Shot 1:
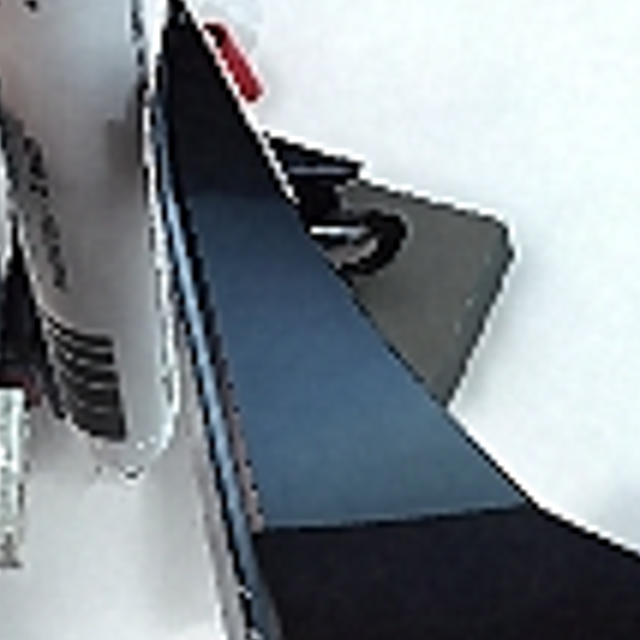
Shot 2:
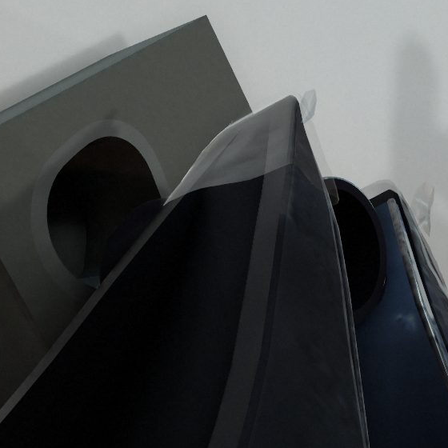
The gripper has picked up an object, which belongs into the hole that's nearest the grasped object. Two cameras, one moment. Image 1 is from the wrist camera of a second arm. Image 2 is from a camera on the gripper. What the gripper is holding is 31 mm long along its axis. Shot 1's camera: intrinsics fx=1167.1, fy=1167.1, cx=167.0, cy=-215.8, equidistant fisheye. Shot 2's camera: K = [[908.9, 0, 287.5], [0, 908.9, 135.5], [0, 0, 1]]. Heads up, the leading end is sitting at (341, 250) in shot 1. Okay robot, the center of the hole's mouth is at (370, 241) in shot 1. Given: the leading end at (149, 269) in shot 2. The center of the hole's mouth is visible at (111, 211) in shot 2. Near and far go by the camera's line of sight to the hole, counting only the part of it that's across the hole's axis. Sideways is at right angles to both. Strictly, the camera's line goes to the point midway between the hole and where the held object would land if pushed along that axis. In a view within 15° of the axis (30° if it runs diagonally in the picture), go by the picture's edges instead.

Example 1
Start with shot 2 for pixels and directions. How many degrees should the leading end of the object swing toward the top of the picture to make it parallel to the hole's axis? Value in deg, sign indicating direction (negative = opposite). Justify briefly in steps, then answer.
Leading end at (149, 269)
30 mm back along its center line: (338, 243)
If it were straight, that would be at (337, 241)
The difference has a component of 2.0 px toward the bottom of the picture
At about 10.1 px/mm, that's 2.0 / 10.1 = 0.2 mm
Its tail end leans asin(0.2 / 30) = 0° that way
=> 0

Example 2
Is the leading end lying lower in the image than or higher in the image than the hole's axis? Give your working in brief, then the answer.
Leading end at (149, 269), hole at (111, 211)
Gap along the axis ≈ 6.8 mm
Pushed straight in, it lands at (116, 274)
Its miss has a component of 62.1 px toward the bottom of the picture
Scale that way ≈ 7.89 px/mm
Offset = 62.1 / 7.89 = 7.9 mm
=> lower

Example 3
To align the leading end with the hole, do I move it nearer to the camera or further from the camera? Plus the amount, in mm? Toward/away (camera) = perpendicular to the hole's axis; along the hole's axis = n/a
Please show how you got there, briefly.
Shot 2: leading end at (149, 269), hole at (111, 211)
Shot 1: leading end at (341, 250), hole at (370, 241)
Let g be the gap along the axis, d the offset away from shot 2's camera, and s the offset downward in shot 2
s ≈ 7.9 mm
In shot 2 it looks 3.0 mm out along the axis: 0.6 g + 0.8 d - 0.04 s = 3.0
In shot 1 it looks 1.6 mm out along the axis: 0.44 g - 0.85 d - 0.28 s = 1.6
Solving: g = 6.8 mm, d = -1.0 mm
=> 1.0 mm further
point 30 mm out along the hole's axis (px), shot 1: (345, 194)
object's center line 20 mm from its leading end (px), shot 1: (322, 219)
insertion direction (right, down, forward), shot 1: [0.35, 0.69, 0.63]
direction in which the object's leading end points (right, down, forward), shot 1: [0.35, 0.69, 0.63]
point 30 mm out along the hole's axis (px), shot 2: (280, 173)
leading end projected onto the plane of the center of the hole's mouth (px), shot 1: (347, 259)
